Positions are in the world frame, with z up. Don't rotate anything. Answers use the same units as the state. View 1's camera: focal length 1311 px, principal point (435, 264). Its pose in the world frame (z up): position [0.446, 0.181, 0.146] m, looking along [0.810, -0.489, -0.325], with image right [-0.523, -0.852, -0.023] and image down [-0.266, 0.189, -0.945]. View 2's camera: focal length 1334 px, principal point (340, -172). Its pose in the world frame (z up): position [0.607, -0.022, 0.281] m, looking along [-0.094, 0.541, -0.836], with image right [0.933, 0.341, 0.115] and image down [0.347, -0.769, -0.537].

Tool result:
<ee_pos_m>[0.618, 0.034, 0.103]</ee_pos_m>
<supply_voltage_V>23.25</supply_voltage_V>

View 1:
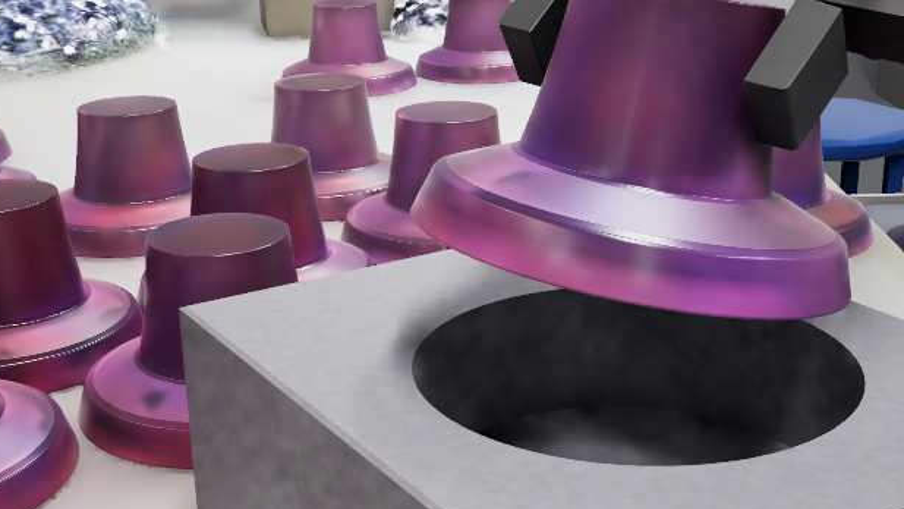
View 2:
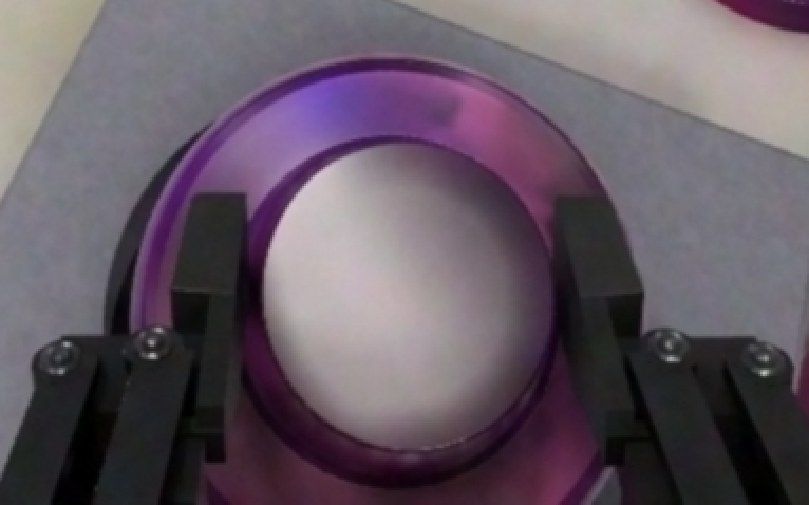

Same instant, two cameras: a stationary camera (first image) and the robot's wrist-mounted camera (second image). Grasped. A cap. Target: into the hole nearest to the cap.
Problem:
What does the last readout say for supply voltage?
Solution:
23.25 V
